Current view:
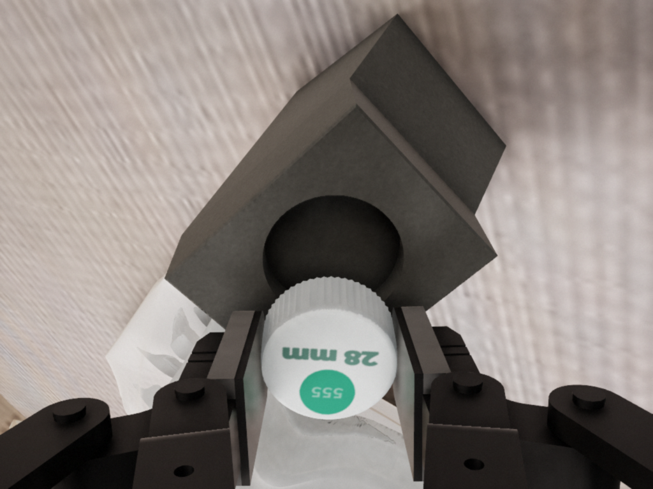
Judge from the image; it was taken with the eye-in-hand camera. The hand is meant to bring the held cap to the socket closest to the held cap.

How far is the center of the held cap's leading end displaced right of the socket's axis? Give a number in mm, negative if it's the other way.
-2.1
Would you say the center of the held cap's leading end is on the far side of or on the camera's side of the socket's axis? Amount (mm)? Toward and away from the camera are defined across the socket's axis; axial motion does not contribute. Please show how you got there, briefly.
Leading end at (328, 333), socket at (333, 261)
Gap along the axis ≈ 4.2 mm
Pushed straight in, it lands at (328, 324)
Its miss has a component of 62.6 px away from the camera
Scale that way ≈ 3.7 px/mm
Offset = 62.6 / 3.7 = 16.9 mm
Answer: Far side, 16.9 mm
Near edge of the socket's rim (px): (329, 195)
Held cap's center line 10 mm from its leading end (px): (329, 358)
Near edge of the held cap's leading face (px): (325, 275)
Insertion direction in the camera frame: [-0.02, -0.43, 0.90]
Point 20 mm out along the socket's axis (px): (336, 305)
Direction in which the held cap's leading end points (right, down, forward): [-0.01, -0.43, 0.90]
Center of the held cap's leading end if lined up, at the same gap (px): (333, 269)
